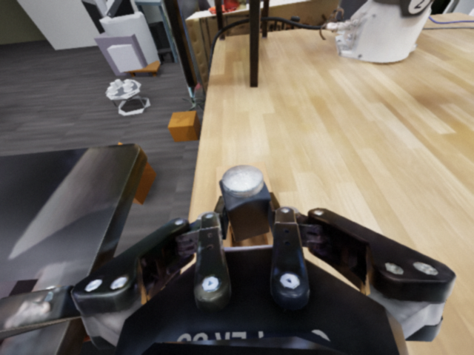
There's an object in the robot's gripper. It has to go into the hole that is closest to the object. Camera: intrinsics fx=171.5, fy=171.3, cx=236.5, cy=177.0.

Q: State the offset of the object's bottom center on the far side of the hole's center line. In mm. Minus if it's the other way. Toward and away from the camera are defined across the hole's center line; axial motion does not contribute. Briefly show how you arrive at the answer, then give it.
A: Bottom at x=247, y=222, hole at x=248, y=241
Gap along the axis ≈ 3.5 mm
Pushed straight in, it lands at x=247, y=223
Its miss has a component of 17.6 px to the far side
Scale that way ≈ 0.99 px/mm
Offset = 17.6 / 0.99 = 17.8 mm
Final answer: 17.8

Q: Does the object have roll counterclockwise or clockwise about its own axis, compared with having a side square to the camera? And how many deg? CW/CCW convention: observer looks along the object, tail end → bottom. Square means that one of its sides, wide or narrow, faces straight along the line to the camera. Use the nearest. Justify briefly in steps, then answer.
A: Across its bottom, its midline runs from x=230, y=227 to x=263, y=217
Square to the camera, that would run from x=230, y=223 to x=264, y=220
So it's rolled about 13° counterclockwise
Final answer: 13° counterclockwise

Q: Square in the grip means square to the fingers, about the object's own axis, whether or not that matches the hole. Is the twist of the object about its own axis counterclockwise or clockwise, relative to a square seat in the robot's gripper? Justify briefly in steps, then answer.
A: Across its bottom, its midline runs from x=230, y=227 to x=263, y=217
Square in the fingers, that would run from x=230, y=223 to x=264, y=221
So it's rolled about 15° counterclockwise
Final answer: counterclockwise

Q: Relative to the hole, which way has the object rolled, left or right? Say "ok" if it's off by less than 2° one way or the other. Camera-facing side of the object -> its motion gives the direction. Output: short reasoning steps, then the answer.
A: Across its bottom, its midline runs from x=230, y=227 to x=263, y=217
Matched to the hole, that would run from x=230, y=224 to x=264, y=220
So it's rolled about 11° right
Final answer: right

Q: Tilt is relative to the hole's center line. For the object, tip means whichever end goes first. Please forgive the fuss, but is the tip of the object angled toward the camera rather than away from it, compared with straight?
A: Yes

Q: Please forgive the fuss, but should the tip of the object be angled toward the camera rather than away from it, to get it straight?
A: No

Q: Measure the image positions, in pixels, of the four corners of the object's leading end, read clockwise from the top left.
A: x=226, y=213, x=257, y=204, x=270, y=232, x=235, y=243

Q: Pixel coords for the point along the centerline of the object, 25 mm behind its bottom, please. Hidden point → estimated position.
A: x=246, y=207

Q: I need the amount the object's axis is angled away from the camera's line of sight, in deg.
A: 31

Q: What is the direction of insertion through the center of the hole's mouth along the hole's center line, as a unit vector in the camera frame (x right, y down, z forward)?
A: [0.08, 0.59, 0.80]

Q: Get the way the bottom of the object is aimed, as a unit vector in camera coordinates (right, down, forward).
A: [0.09, 0.71, 0.70]
